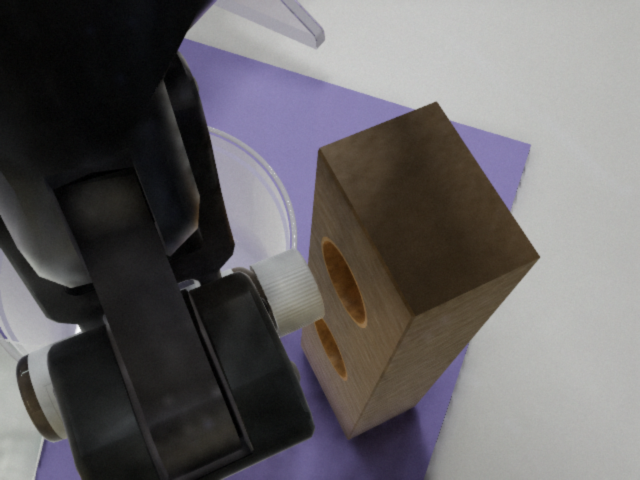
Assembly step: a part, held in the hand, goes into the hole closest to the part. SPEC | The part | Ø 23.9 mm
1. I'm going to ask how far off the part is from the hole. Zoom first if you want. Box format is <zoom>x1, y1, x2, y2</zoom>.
<zoom>240, 150, 440, 350</zoom>
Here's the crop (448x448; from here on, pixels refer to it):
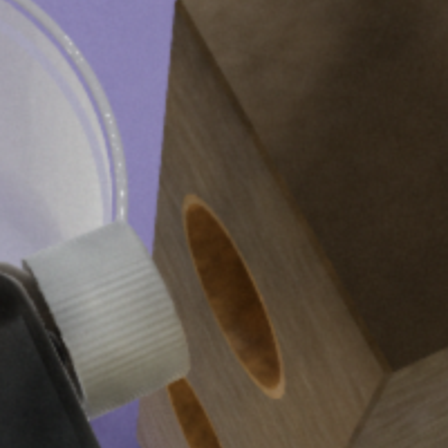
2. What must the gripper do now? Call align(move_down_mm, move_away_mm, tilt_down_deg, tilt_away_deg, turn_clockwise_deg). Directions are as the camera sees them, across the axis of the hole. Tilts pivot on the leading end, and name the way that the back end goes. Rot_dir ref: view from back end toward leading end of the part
align(3.9, -3.8, 0, -2, 0)
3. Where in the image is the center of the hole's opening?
[231, 296]
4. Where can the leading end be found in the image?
[156, 295]
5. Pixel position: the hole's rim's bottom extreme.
[273, 389]
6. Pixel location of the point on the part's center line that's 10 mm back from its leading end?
[82, 327]
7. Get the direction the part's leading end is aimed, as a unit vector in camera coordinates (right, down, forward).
[0.90, -0.38, 0.19]
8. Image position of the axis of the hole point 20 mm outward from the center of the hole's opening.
[82, 363]
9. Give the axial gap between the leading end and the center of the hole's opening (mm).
7.8 mm
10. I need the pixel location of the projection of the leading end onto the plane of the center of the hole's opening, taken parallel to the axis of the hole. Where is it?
[212, 270]
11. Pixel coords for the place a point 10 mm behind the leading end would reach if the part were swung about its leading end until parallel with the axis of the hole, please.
[82, 328]
